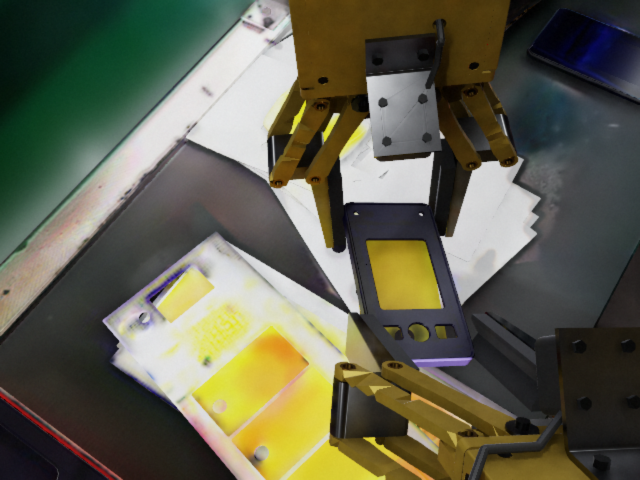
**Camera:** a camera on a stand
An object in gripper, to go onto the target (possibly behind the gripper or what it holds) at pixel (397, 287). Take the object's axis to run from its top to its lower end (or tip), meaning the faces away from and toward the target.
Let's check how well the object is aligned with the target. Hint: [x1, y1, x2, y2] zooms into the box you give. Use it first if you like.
[260, 150, 590, 480]
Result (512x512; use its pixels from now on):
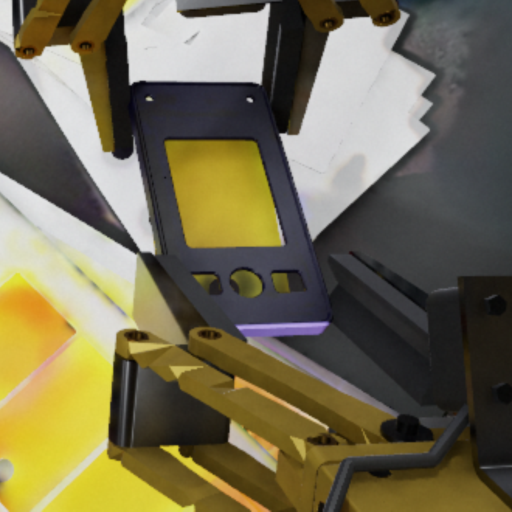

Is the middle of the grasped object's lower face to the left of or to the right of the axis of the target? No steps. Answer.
right
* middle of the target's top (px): (212, 214)

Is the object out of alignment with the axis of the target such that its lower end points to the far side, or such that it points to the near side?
near side

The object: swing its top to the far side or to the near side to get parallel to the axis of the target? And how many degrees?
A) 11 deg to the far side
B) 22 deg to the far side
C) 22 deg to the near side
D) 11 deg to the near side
D

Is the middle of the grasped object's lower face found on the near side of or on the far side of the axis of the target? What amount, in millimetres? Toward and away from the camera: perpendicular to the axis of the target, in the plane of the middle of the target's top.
7.1 mm to the near side
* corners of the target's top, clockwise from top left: (139, 126), (258, 114), (294, 310), (162, 324)

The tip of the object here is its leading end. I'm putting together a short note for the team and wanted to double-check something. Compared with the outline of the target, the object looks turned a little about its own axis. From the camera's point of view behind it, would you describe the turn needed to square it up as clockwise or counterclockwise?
Clockwise
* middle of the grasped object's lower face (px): (220, 204)
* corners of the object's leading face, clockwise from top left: (124, 90), (259, 92), (331, 335), (173, 340)
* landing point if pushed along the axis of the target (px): (219, 232)
